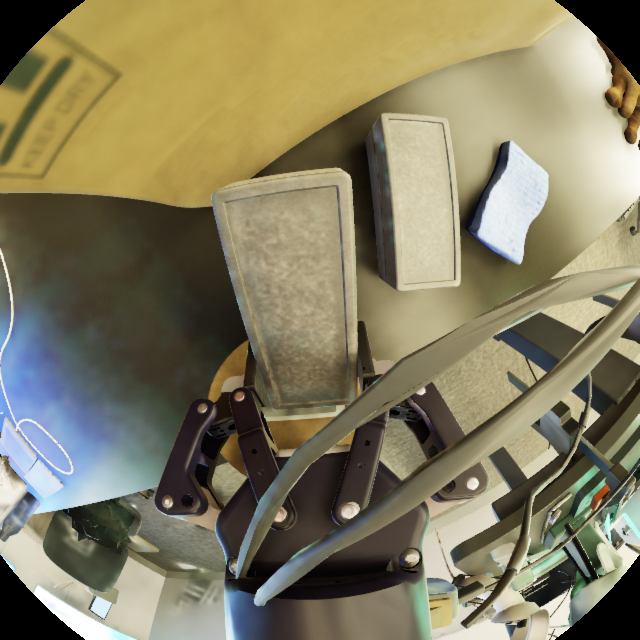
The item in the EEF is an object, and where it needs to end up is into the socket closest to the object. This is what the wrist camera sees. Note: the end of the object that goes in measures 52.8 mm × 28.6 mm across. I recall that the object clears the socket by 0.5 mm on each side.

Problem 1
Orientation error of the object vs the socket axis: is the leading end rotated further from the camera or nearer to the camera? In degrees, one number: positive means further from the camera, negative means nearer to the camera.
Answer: -14

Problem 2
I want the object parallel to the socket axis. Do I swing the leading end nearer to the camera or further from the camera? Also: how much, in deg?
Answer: 14° further

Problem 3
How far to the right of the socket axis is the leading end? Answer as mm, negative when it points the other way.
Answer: +13.6

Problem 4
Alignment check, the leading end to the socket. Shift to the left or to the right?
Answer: left

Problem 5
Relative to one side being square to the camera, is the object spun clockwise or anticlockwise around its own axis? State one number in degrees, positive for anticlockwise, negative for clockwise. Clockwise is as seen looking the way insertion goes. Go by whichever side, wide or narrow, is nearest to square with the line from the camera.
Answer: -6

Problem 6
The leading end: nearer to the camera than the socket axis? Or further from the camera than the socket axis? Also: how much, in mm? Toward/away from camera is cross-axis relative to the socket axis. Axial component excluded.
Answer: 3.7 mm nearer

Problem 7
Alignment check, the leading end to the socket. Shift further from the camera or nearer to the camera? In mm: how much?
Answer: 3.7 mm further
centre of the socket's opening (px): (293, 394)
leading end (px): (314, 391)
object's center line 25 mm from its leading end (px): (309, 364)
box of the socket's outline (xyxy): [253, 372, 336, 417]
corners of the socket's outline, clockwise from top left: (255, 378), (332, 372), (336, 411), (253, 417)
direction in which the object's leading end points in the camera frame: [0.10, 0.81, 0.57]
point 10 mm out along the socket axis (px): (291, 388)
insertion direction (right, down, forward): [0.06, 0.65, 0.75]
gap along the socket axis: 5.2 mm
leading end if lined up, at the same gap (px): (292, 391)
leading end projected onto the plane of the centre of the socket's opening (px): (315, 394)
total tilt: 14°
